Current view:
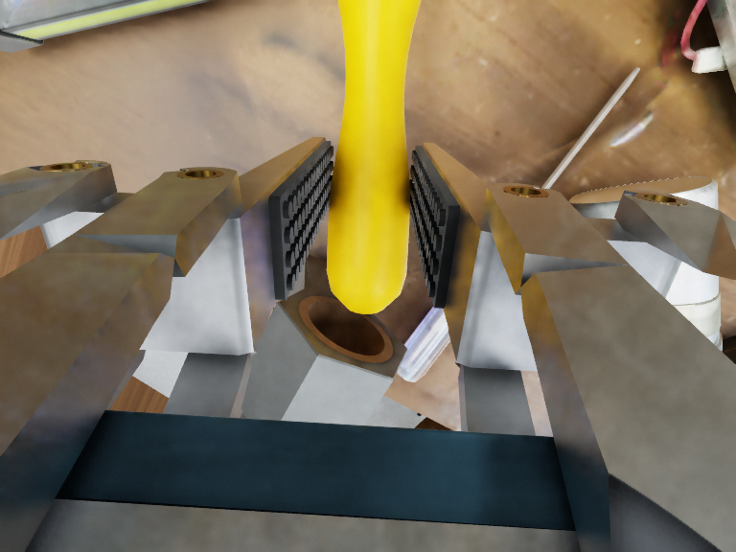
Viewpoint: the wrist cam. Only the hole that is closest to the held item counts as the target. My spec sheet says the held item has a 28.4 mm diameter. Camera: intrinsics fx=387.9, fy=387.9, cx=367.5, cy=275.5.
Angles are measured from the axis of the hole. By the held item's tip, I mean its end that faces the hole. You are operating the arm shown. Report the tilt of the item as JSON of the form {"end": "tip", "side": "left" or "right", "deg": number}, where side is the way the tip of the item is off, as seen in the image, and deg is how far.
{"end": "tip", "side": "right", "deg": 26}
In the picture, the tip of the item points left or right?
right
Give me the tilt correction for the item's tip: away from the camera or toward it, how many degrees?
Toward the camera, 6°
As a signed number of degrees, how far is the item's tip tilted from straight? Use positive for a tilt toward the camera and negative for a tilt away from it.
-6°
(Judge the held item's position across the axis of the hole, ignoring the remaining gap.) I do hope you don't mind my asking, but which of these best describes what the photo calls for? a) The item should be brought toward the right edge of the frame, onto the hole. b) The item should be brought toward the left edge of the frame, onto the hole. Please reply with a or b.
b
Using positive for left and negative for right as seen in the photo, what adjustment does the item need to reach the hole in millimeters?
+1.8 mm
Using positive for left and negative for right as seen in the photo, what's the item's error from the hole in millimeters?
-1.8 mm
